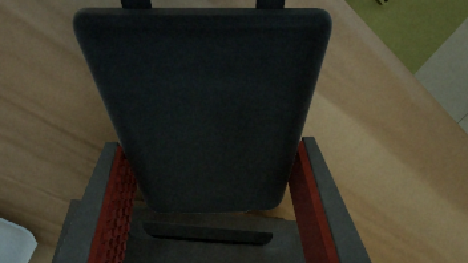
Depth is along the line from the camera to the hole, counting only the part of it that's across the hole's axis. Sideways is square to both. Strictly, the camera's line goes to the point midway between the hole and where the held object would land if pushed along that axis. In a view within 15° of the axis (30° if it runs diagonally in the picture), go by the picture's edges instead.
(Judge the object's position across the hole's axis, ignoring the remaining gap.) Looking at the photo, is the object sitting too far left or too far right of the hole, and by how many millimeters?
Too far left, 4.0 mm
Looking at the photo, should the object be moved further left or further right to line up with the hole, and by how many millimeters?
Further right, 4.0 mm
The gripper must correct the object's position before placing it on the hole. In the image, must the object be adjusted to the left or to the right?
To the right
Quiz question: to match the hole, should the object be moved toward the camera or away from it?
Toward it
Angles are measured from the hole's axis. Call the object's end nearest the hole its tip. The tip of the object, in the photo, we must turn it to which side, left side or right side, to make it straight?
left
